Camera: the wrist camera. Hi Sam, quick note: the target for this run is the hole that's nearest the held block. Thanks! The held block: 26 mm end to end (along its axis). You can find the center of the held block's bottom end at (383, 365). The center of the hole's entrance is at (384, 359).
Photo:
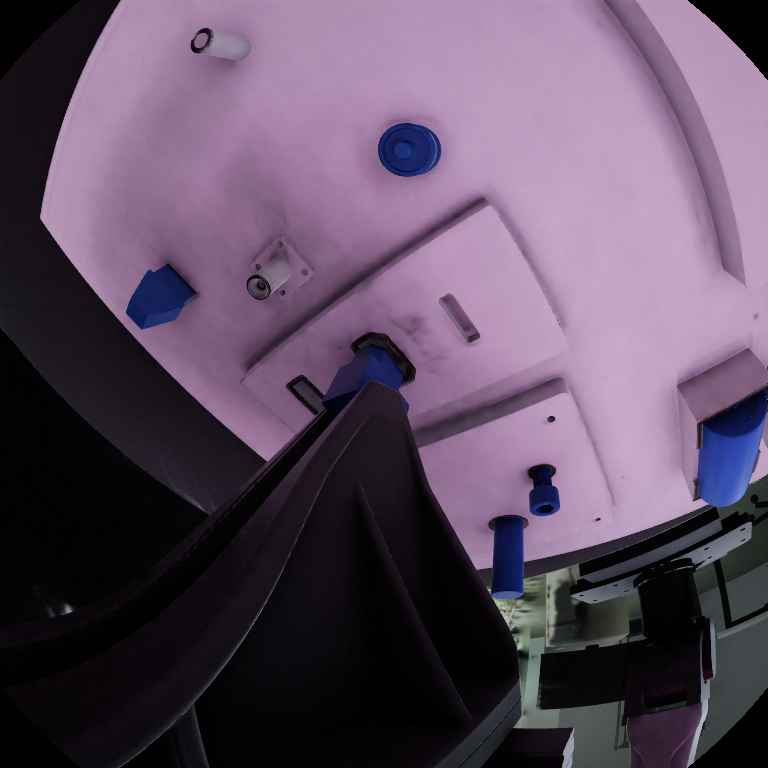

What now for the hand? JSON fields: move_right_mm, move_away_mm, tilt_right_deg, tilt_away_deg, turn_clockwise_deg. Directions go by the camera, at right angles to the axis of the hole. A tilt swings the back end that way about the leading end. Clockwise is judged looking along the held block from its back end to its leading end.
{"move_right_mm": -0.1, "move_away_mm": -0.2, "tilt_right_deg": 1, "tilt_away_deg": 0, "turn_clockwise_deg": 0}
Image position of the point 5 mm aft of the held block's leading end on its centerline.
(379, 375)
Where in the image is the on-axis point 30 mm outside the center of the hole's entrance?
(361, 426)
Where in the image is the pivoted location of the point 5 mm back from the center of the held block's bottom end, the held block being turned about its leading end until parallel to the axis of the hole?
(379, 375)
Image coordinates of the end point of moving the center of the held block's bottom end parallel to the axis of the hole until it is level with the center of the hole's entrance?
(385, 360)
